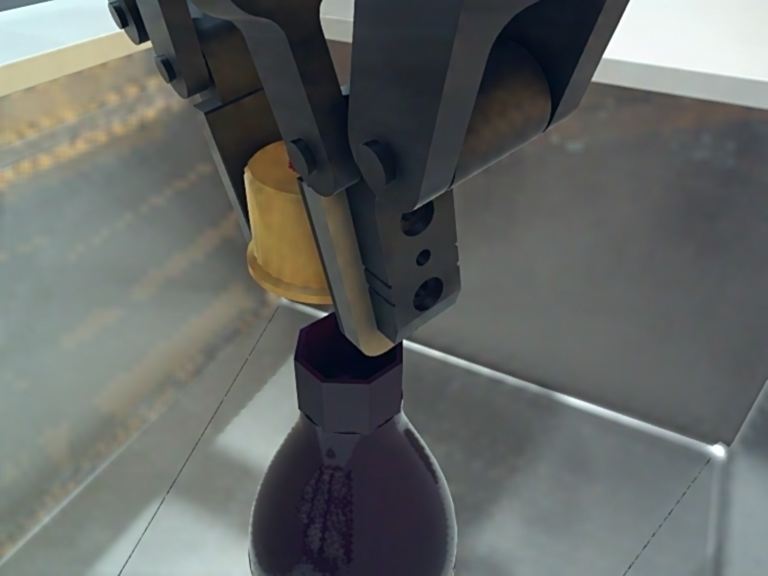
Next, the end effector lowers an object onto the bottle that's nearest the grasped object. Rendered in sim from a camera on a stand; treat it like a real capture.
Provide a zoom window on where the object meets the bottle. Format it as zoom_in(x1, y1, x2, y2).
zoom_in(150, 190, 440, 480)
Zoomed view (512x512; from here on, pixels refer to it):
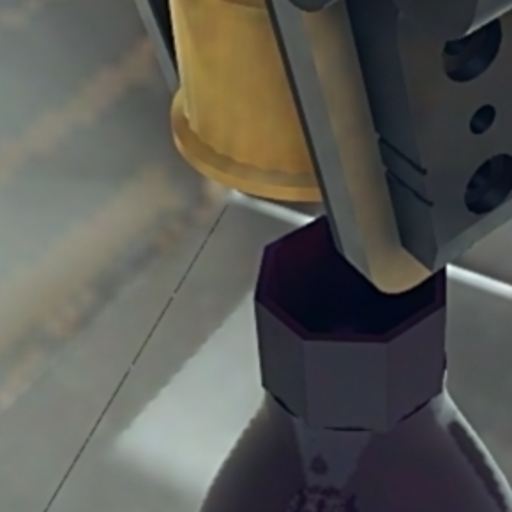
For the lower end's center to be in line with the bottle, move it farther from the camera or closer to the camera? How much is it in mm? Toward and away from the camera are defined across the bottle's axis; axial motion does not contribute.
farther, 2 mm
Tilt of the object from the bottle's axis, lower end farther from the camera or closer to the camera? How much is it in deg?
closer, 2°
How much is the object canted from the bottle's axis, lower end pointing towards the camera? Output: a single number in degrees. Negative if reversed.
2
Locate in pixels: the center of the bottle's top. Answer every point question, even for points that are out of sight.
(352, 274)
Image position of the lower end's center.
(320, 114)
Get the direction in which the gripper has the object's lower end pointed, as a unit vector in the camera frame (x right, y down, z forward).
[-0.01, 0.82, 0.57]
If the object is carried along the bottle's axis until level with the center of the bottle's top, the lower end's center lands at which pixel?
(326, 284)
